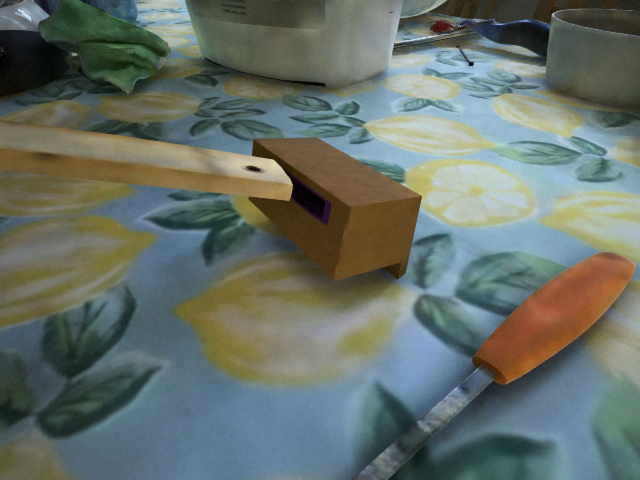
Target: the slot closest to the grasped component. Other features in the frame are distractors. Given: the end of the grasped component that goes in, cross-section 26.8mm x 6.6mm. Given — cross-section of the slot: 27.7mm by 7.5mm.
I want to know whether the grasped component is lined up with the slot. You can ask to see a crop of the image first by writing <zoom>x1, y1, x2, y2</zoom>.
<zoom>0, 0, 370, 370</zoom>
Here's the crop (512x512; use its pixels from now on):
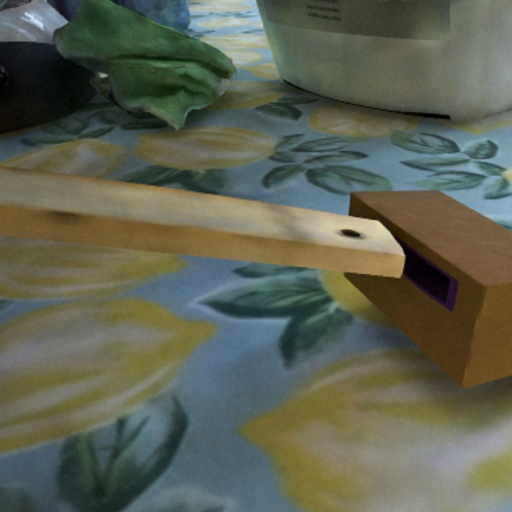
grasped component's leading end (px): (394, 249)
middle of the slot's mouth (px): (418, 270)
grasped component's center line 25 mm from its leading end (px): (300, 236)
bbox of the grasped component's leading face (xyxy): [380, 224, 409, 275]
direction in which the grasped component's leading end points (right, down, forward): [0.90, 0.06, 0.44]
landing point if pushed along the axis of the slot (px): (407, 247)
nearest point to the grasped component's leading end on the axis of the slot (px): (405, 272)

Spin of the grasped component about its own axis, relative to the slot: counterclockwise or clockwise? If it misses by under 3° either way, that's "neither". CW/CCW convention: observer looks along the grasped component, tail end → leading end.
neither

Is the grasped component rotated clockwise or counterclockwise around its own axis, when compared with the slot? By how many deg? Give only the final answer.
0°

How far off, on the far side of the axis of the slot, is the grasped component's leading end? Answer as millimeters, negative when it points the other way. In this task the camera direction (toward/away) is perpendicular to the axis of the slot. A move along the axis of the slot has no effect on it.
4.4

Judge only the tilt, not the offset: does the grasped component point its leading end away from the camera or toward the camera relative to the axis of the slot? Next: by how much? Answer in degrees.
9° toward
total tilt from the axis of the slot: 15°
